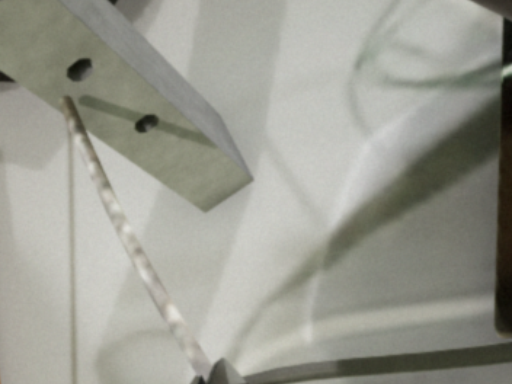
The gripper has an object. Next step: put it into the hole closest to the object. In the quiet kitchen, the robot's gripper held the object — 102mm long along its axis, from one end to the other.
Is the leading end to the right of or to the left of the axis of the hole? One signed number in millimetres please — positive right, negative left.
-7.1
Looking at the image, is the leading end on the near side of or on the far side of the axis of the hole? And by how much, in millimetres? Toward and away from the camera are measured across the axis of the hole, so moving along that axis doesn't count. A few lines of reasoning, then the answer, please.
Leading end at (64, 100), hole at (81, 70)
Gap along the axis ≈ 3.0 mm
Pushed straight in, it lands at (61, 92)
Its miss has a component of 13.0 px to the far side
Scale that way ≈ 2.78 px/mm
Offset = 13.0 / 2.78 = 4.7 mm
Final answer: 4.7 mm to the far side
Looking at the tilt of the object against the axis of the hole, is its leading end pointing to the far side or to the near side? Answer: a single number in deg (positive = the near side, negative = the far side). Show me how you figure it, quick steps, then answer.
If it were straight, the object would be seen about 47° from end-on
It's seen about 45° from end-on
Its tail end leans 47 - 45 = 2° to the near side, so its leading end points to the far side
Final answer: -2
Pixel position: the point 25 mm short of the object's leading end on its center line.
(100, 166)
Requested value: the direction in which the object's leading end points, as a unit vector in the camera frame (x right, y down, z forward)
[-0.43, -0.79, 0.44]
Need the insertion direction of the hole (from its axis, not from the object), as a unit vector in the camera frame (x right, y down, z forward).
[-0.36, -0.84, 0.41]
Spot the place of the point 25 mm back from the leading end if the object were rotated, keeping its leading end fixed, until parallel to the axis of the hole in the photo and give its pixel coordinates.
(93, 172)
